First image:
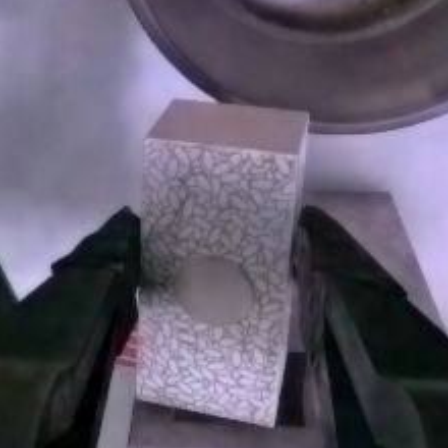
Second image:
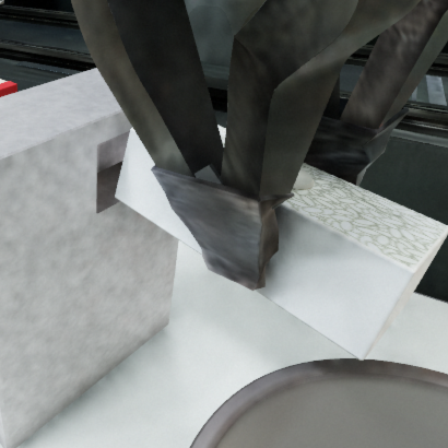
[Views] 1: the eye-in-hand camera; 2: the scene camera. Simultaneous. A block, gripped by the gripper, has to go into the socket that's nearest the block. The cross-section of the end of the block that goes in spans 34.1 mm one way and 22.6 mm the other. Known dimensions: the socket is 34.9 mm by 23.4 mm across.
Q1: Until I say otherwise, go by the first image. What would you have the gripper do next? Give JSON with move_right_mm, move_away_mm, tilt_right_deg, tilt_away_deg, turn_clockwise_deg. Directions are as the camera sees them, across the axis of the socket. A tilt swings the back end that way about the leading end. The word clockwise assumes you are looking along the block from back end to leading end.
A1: {"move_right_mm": 7.5, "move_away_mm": 0.1, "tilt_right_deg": 0, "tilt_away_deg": -3, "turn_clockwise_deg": -12}
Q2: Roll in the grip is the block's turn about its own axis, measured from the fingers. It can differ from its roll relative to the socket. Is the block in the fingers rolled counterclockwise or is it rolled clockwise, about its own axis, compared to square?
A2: clockwise
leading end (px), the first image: (213, 379)
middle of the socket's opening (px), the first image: (242, 384)
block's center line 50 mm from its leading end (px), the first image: (218, 206)
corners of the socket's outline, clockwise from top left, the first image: (176, 347), (307, 352), (318, 427), (170, 421)
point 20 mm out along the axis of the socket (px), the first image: (246, 323)
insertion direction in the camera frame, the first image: [-0.01, 0.91, 0.41]
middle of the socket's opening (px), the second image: (138, 160)
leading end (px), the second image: (157, 154)
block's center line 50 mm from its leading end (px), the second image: (316, 237)
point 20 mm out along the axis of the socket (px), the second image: (192, 187)
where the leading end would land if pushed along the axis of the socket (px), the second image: (154, 153)
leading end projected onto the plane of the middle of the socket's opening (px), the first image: (212, 382)
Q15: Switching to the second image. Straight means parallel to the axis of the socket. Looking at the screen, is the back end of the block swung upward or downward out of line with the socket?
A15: downward
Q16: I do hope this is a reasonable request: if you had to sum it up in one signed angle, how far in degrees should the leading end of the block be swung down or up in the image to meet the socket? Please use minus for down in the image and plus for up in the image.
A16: -2°
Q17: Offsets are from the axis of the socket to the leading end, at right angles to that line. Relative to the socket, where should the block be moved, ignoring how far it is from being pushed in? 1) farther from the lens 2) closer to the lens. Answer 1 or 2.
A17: 2
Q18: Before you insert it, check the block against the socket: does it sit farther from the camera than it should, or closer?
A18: Farther
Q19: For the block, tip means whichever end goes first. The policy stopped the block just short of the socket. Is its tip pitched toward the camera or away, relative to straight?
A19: Its tip is pitched toward the camera.
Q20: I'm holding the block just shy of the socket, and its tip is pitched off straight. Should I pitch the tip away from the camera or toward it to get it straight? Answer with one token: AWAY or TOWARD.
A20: AWAY
